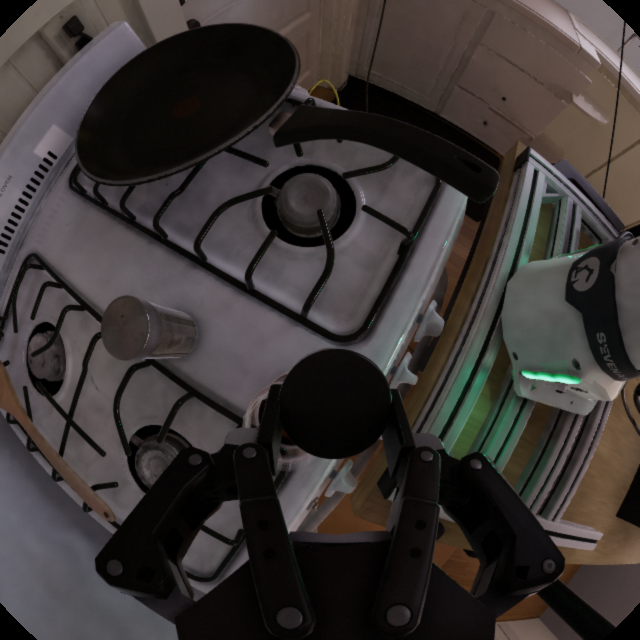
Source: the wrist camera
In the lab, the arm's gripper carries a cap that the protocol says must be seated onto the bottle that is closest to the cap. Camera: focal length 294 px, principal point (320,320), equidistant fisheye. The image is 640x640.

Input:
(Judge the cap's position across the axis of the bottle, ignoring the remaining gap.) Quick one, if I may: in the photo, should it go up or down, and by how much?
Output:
Down, 19.5 mm

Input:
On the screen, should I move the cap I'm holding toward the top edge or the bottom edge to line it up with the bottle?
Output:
bottom

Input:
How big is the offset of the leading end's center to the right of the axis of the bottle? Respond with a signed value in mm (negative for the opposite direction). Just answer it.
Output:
25.0

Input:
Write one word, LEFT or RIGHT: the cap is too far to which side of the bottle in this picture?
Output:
RIGHT

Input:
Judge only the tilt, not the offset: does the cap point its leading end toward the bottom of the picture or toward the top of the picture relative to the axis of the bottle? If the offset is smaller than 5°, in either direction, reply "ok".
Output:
ok

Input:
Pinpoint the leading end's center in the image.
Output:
(332,398)

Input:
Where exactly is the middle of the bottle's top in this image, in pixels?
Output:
(282,433)

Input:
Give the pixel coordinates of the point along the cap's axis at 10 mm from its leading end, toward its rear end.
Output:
(334,402)

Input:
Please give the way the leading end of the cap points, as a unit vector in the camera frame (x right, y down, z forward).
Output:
[-0.04, 0.08, 1.00]

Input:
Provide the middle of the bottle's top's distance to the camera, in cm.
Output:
15.5 cm

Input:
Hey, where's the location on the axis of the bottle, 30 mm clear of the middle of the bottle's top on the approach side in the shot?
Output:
(275,453)

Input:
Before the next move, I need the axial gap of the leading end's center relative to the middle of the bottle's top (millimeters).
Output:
5.7

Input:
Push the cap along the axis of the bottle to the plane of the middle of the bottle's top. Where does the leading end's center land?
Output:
(332,396)
